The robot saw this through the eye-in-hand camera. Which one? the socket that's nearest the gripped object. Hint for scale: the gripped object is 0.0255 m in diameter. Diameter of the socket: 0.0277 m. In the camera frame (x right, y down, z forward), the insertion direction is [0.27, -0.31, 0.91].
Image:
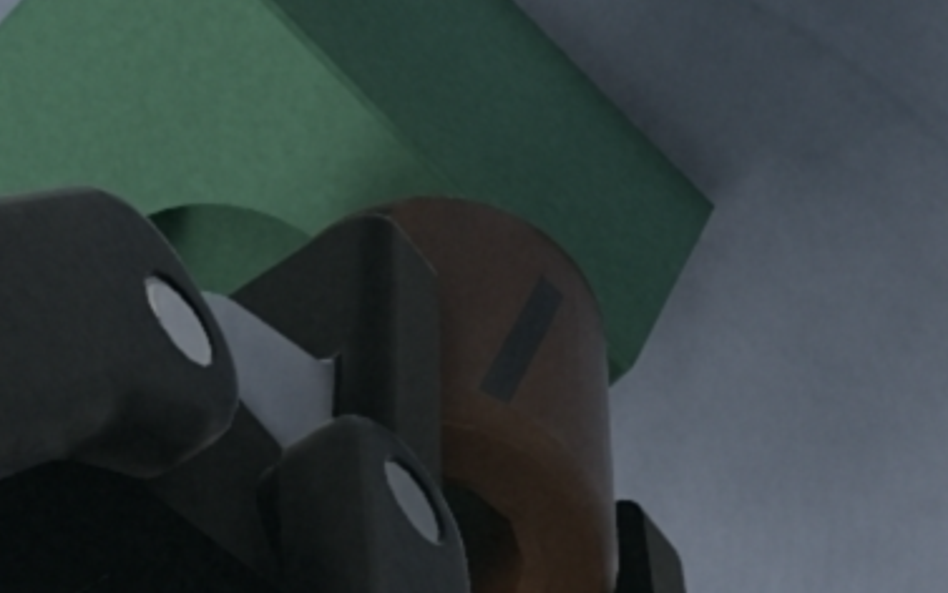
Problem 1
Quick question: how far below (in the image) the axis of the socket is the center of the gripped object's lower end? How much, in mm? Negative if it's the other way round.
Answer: -6.9
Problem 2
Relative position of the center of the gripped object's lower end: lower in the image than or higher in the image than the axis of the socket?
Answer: higher
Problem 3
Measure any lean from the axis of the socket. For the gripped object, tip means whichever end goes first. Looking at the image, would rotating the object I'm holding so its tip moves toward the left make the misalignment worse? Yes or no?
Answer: Yes
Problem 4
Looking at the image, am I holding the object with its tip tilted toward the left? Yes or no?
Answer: Yes
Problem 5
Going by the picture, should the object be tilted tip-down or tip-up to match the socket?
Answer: tip-down
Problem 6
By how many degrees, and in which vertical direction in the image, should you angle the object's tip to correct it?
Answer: 7° down
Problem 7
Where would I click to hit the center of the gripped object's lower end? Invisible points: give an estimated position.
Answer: [434, 336]
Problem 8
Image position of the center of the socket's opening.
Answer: [227, 368]
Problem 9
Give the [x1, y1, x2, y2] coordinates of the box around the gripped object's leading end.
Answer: [268, 187, 601, 477]
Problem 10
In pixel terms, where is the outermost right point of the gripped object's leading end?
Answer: [602, 334]
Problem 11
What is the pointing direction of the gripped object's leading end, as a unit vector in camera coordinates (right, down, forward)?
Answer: [0.03, -0.43, 0.90]
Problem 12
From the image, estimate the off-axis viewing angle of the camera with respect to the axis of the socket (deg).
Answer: 30 degrees
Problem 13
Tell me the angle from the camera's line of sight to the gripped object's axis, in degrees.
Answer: 30 degrees
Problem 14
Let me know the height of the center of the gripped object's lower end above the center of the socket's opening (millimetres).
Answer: 5.2 mm
